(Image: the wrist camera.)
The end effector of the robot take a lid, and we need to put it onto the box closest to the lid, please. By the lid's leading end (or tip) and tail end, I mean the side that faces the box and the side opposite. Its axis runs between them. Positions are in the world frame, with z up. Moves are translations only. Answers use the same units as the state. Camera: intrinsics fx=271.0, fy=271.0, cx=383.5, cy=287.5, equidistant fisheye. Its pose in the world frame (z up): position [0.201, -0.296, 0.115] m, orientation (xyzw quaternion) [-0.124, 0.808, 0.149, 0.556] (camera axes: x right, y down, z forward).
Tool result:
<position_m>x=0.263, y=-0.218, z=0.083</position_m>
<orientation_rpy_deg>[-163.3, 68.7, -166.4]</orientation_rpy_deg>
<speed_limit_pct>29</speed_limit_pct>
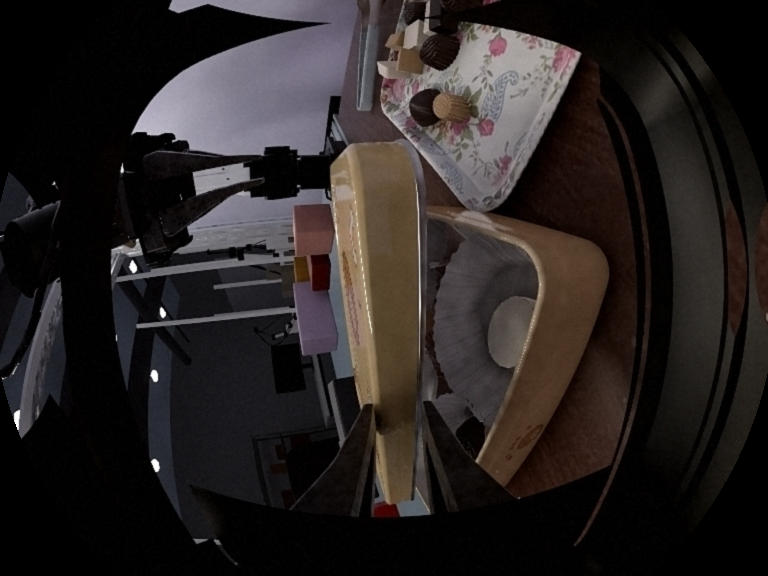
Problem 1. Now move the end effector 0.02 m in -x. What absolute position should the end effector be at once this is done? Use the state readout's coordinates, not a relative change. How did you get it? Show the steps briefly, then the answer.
Now at x=0.263, y=-0.218, z=0.083
Move by x=-0.020, y=0.000, z=0.000
x: 0.263 - 0.020 = 0.243
y: -0.218 + 0.000 = -0.218
z: 0.083 + 0.000 = 0.083
So: x=0.243, y=-0.218, z=0.083
